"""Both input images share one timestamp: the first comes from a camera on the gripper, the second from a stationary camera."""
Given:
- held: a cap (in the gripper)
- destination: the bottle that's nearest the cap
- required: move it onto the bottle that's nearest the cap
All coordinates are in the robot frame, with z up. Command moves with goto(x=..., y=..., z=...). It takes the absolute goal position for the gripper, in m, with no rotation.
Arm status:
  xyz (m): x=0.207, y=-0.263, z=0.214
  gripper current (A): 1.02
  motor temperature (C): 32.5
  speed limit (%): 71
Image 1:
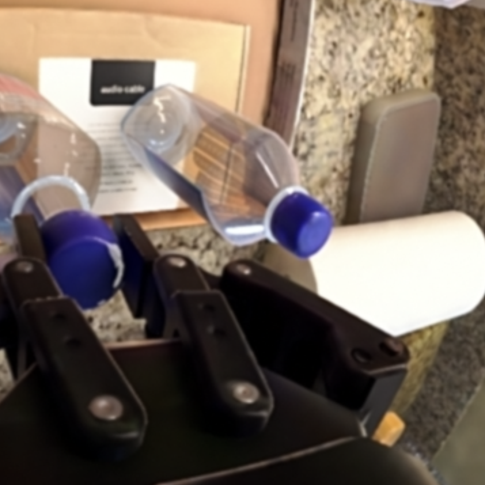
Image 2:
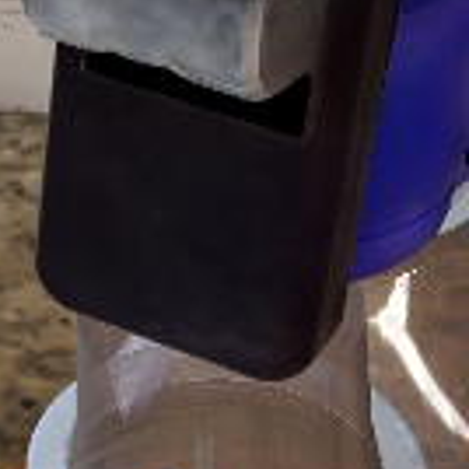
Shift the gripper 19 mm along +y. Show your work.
Now at x=0.207, y=-0.263, z=0.214
Move by x=0.000, y=0.019, z=0.000
x: 0.207 + 0.000 = 0.207
y: -0.263 + 0.019 = -0.244
z: 0.214 + 0.000 = 0.214
Answer: goto(x=0.207, y=-0.244, z=0.214)
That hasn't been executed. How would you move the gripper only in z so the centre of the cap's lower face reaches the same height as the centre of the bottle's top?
goto(x=0.207, y=-0.263, z=0.201)
